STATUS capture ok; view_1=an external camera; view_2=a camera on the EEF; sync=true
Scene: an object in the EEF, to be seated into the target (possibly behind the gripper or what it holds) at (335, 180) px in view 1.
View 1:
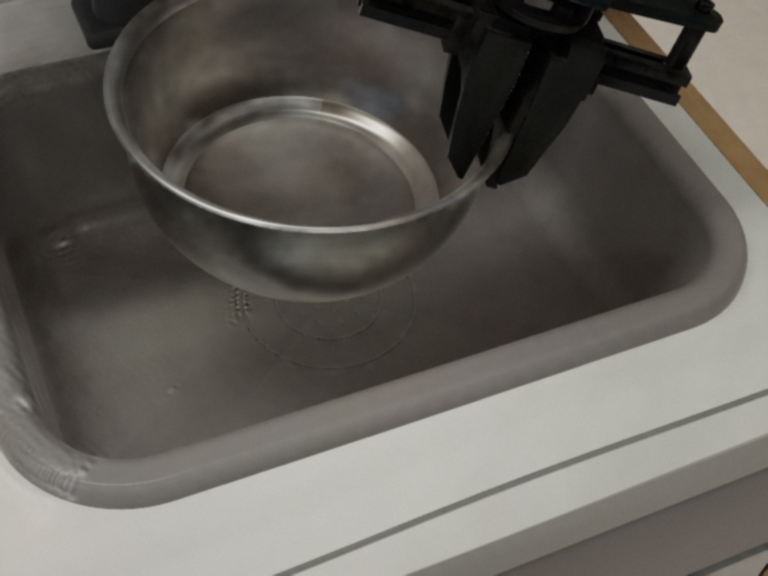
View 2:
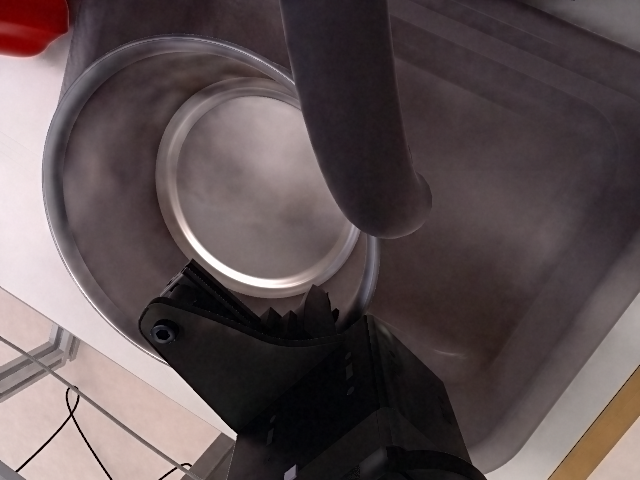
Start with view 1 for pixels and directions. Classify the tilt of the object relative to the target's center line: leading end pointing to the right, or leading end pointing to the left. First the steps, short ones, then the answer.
Leading end at [301, 200]
50 mm back along its center line: [316, 82]
If it were straight, that would be at [304, 80]
The difference has a component of 11.8 px to the right
At about 3.49 px/mm, that's 11.8 / 3.49 = 3.4 mm
Its rear end leans asin(3.4 / 50) = 4° that way, so its leading end points to the left
Answer: left
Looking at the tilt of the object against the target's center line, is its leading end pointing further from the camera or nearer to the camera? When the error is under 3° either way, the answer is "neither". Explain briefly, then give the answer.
If it were straight, the object would be seen about 44° from end-on
It's seen about 43° from end-on
Its rear end leans 44 - 43 = 1° nearer to the camera, so its leading end points further from the camera
Answer: neither
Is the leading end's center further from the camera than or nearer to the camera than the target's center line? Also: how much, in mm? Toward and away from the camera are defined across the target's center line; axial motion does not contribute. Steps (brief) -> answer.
View 1: leading end at [301, 200], target at [335, 180]
View 2: leading end at [259, 191], target at [301, 190]
Let g be the gap along the axis, d the offset away from view 1's camera, and s the offset to the right in view 1
s ≈ -10.7 mm
In view 1 it looks -7.0 mm out along the axis: 0.7 g + 0.71 d + 0.01 s = -7.0
In view 2 it looks 15.7 mm out along the axis: 0.4 g - 0.88 d - 0.27 s = 15.7
Solving: g = 3.4 mm, d = -13.0 mm
Answer: 13.0 mm nearer
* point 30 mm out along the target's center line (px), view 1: [338, 112]
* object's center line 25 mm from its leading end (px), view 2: [231, 207]
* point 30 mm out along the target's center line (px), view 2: [270, 204]
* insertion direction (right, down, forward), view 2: [0.33, -0.25, 0.91]
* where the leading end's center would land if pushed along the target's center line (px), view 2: [263, 190]
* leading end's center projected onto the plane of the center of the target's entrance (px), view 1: [301, 208]
